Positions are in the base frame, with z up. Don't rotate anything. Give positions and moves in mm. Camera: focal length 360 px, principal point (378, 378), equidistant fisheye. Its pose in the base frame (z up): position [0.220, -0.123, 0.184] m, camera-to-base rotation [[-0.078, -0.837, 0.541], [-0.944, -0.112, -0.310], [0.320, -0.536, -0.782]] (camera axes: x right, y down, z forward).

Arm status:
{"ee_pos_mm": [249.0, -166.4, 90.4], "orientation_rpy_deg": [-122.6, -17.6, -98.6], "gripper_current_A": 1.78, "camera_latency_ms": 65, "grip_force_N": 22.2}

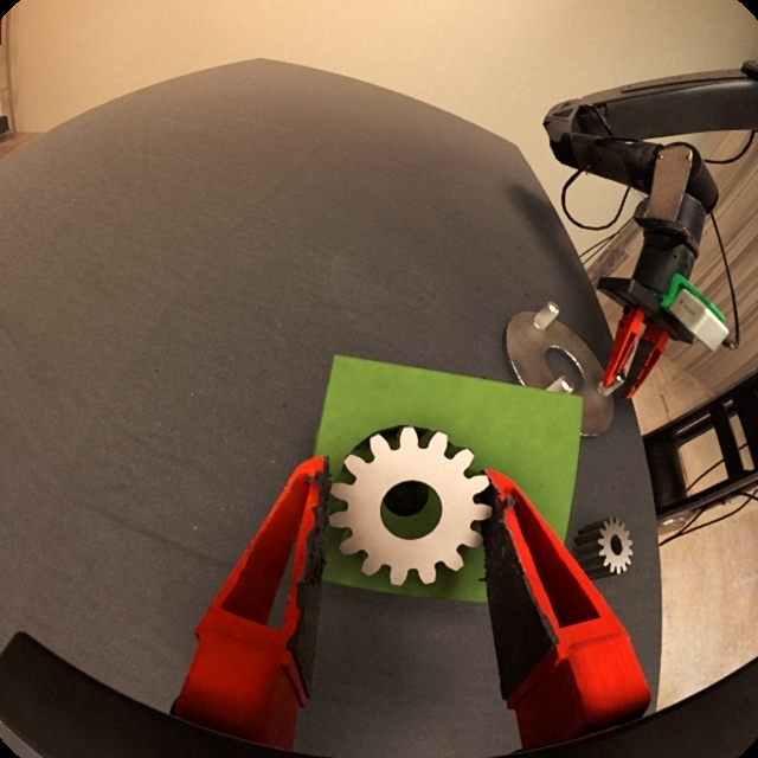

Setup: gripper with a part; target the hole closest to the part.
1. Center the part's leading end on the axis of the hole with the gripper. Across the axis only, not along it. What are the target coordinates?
[249.3, -166.3, 90.5]
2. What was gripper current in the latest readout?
1.78 A
